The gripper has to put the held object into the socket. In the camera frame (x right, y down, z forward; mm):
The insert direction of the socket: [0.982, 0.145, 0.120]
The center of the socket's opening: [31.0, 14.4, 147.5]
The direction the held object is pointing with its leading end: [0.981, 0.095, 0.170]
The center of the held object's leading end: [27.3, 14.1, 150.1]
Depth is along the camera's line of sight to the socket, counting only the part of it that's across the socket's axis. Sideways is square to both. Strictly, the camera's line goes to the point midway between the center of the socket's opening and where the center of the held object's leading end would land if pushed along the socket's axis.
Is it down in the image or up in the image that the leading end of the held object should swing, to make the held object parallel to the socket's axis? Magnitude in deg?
down, 3°
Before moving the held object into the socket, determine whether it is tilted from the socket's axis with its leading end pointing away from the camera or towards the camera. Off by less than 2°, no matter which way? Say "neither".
away
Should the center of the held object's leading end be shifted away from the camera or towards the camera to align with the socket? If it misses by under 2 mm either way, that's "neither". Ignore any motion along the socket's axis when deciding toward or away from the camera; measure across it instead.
towards
